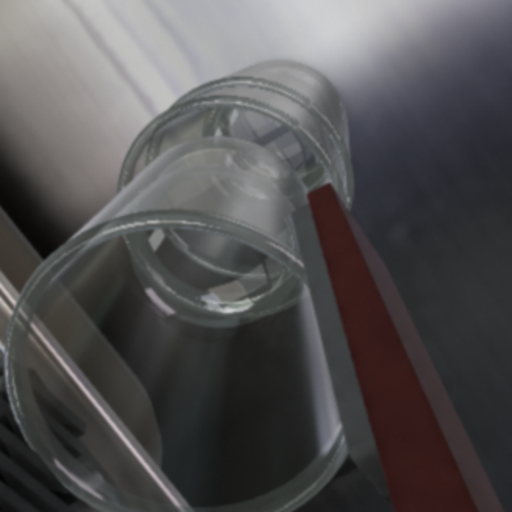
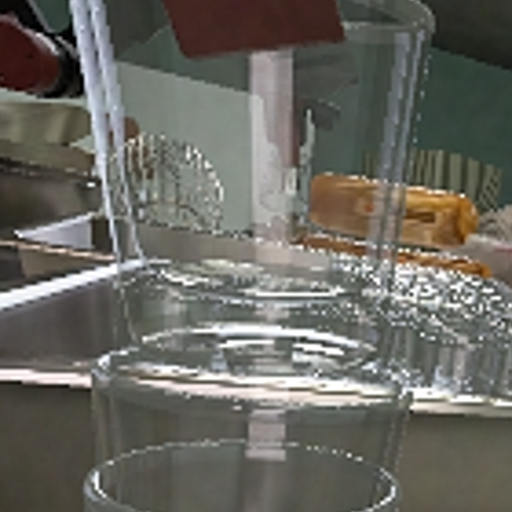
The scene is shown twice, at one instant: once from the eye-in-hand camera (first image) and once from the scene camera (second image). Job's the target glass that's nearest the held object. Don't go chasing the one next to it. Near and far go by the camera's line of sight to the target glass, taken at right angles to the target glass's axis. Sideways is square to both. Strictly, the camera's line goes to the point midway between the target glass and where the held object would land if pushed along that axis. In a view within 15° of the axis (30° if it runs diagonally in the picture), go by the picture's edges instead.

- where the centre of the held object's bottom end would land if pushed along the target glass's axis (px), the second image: (264, 372)
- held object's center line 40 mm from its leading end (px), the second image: (265, 116)
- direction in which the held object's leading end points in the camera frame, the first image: [0.11, -0.28, 0.95]
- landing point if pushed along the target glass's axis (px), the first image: (226, 215)
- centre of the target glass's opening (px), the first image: (226, 212)
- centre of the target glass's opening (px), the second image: (267, 373)
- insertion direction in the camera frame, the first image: [0.23, -0.26, 0.94]
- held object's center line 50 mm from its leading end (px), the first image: (189, 350)
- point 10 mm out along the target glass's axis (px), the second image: (272, 319)
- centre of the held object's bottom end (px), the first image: (222, 223)
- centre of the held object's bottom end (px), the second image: (266, 349)
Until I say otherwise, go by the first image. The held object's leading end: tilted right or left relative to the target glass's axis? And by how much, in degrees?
left, 7 degrees
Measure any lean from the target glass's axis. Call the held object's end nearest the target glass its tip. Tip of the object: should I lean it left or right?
Right.
